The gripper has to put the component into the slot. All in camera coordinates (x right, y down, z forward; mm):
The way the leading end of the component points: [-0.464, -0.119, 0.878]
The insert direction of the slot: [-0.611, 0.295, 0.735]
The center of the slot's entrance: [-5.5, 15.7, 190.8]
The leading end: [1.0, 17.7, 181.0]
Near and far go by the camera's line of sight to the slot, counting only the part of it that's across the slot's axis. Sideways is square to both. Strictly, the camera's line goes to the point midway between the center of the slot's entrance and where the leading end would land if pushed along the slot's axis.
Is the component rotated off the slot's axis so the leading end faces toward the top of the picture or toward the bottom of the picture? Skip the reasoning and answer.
Up
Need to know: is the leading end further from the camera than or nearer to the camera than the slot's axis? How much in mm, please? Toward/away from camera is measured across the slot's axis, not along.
Nearer, 2.4 mm
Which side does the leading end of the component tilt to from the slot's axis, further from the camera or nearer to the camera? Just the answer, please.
Further
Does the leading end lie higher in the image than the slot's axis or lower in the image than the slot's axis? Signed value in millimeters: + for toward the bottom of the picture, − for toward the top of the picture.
4.9
